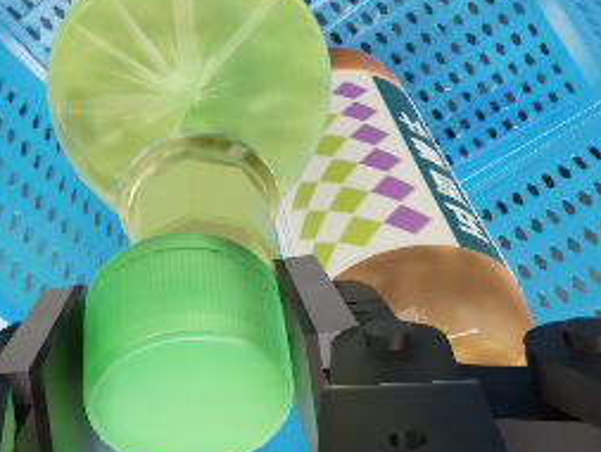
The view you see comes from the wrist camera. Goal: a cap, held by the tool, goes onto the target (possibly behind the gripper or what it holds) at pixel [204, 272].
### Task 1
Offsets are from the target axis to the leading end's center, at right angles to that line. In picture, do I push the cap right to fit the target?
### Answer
Yes

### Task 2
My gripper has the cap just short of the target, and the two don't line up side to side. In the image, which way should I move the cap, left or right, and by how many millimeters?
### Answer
Right, 3.8 mm
